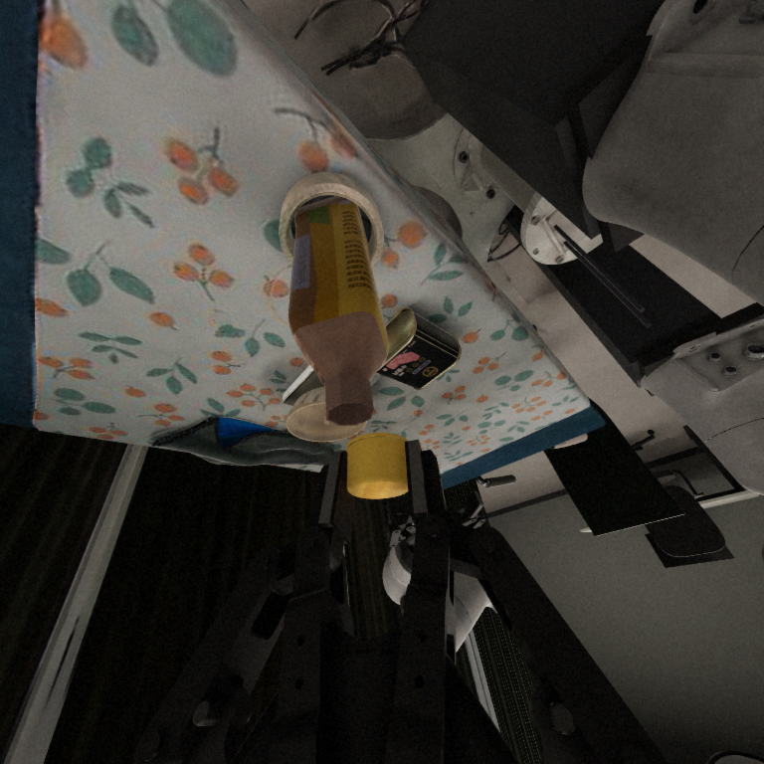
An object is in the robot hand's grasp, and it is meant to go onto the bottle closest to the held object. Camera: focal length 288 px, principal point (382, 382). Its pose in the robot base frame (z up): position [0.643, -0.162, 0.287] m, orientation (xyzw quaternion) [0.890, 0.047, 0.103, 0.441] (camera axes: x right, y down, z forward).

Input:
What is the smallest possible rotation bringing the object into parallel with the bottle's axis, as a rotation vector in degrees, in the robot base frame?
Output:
[-1, 6, 0]
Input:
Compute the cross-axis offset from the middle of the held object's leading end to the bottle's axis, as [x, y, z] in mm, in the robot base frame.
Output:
[-13.3, 2.3, 0.0]
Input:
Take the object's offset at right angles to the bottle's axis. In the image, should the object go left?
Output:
Yes
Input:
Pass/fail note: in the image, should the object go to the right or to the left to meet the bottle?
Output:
To the left
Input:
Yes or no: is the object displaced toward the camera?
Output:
No
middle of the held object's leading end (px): (377, 446)
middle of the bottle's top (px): (349, 414)
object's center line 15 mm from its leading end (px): (378, 475)
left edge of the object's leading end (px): (346, 448)
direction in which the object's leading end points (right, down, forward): [-0.04, -0.80, 0.60]
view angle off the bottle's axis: 59°
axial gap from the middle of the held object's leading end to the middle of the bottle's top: 18 mm
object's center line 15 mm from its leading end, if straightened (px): (381, 475)
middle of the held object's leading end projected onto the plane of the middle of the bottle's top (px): (373, 416)
